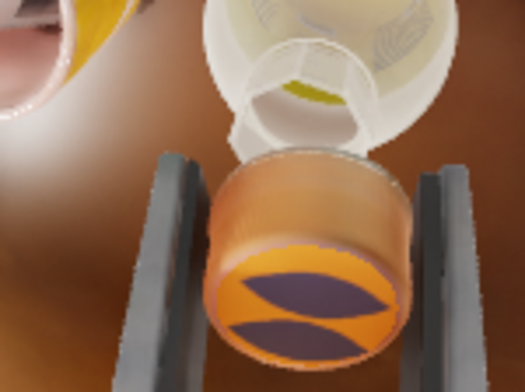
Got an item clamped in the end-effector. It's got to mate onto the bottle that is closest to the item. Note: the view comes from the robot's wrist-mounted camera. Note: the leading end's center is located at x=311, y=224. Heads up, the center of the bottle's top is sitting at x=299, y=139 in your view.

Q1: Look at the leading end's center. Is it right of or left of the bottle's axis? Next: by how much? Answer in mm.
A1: 5.6 mm right
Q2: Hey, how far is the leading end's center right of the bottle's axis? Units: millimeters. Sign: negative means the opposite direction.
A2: 5.6
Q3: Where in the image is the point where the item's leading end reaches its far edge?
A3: x=293, y=291
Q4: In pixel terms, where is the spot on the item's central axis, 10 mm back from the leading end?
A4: x=309, y=265
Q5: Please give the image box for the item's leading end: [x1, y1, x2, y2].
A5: [211, 143, 412, 293]
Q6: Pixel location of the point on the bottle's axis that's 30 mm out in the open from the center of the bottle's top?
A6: x=275, y=228
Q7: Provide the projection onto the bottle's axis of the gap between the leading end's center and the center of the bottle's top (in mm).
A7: 25.2
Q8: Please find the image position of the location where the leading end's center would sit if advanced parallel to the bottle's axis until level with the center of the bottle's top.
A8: x=326, y=150
